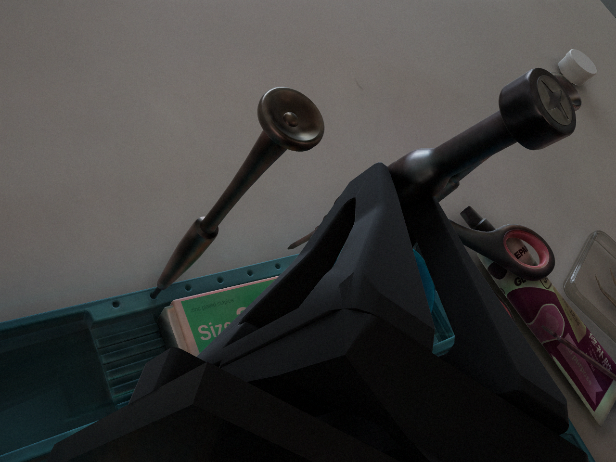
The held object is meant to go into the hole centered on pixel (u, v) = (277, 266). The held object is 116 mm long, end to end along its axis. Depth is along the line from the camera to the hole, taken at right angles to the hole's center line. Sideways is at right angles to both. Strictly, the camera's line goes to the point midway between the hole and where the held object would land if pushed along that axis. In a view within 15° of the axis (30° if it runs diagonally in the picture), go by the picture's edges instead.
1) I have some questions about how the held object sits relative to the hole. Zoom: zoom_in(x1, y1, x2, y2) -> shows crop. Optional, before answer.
zoom_in(220, 180, 360, 320)
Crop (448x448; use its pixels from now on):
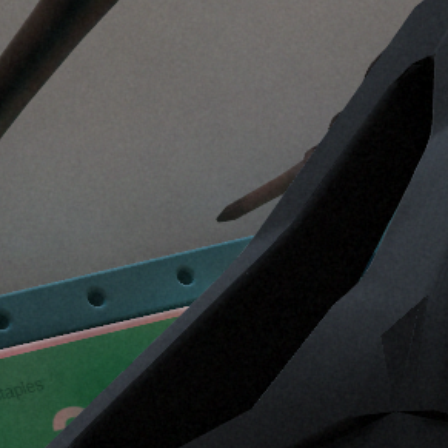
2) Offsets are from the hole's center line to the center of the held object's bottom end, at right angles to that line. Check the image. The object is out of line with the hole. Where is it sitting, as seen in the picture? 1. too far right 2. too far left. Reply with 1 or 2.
2
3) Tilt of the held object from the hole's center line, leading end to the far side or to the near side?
far side
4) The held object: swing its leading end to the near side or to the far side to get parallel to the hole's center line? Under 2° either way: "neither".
near side
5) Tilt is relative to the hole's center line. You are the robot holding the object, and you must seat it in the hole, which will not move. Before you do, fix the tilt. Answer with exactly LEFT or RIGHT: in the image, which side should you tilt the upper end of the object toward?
LEFT
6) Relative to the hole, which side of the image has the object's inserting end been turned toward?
Left
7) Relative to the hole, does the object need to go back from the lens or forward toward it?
Back from the lens, 18.7 mm.
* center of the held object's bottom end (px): (218, 219)
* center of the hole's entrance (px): (185, 276)
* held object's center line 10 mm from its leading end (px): (263, 194)
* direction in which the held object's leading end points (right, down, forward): [-0.56, 0.32, 0.76]
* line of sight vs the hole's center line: 37°
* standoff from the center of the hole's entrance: 37.6 mm
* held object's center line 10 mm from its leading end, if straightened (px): (252, 178)
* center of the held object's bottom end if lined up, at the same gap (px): (300, 141)
